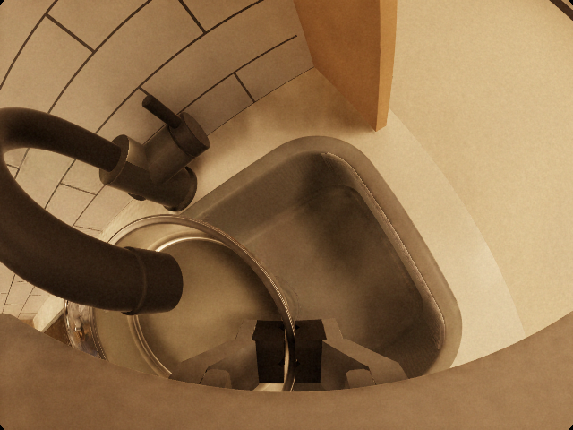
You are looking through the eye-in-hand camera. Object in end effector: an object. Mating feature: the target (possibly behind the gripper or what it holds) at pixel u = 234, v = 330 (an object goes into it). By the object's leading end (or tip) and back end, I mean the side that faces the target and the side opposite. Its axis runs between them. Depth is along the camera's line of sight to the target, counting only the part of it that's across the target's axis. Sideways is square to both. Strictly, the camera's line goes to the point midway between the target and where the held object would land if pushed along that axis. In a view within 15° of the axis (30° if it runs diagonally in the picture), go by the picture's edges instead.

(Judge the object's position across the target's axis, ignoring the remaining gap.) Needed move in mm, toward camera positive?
-7.8 mm
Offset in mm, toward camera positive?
7.8 mm
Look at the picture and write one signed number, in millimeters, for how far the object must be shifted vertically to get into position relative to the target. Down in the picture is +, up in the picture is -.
+10.8 mm
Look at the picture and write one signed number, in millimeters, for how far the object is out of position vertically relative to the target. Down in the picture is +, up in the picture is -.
-10.8 mm
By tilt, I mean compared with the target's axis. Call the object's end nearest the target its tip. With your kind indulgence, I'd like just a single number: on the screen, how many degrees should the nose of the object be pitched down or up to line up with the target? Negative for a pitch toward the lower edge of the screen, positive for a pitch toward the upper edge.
-9°
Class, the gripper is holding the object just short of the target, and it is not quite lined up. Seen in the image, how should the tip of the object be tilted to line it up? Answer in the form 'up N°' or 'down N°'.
down 9°
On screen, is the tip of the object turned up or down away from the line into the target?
up
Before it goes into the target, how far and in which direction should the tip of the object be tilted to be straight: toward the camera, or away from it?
7° toward the camera
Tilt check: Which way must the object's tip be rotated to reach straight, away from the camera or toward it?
The tip must be rotated 7° toward the camera.
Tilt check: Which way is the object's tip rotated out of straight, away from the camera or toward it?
The tip is rotated 7° away from the camera.
